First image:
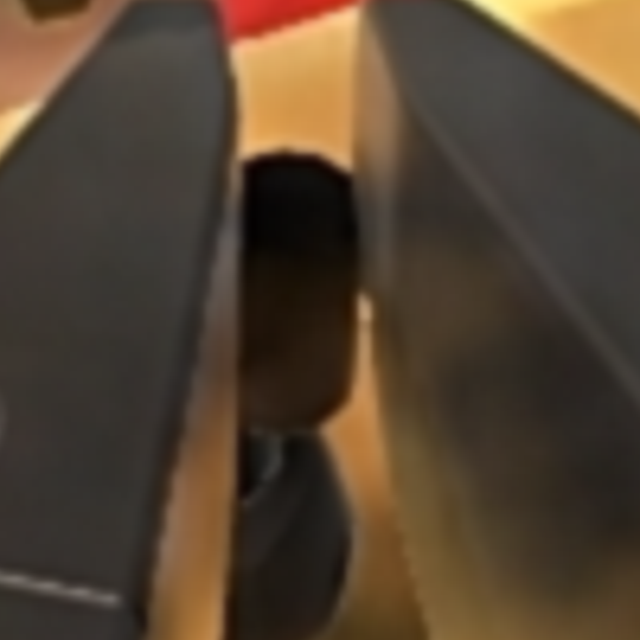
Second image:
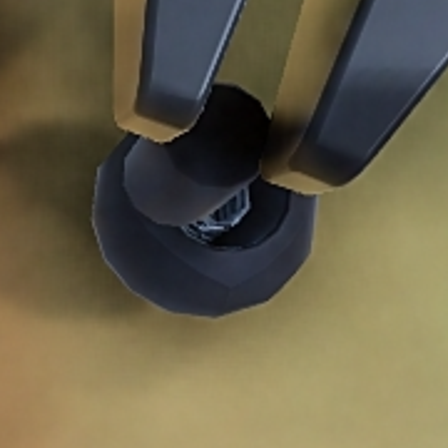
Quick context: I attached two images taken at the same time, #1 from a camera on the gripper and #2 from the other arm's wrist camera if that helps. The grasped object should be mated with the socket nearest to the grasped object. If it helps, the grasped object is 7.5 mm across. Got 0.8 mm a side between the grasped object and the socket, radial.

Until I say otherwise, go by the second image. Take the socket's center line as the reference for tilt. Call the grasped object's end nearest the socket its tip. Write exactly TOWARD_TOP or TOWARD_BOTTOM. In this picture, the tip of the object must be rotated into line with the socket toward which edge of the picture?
TOWARD_TOP
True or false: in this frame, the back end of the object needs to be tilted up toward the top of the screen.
False
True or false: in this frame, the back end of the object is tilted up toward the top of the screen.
True
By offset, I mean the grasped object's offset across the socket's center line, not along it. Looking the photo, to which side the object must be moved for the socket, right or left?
Right
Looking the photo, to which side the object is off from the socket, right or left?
Left
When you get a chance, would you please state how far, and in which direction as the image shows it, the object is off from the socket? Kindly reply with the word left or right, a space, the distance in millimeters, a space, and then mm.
left 4.8 mm
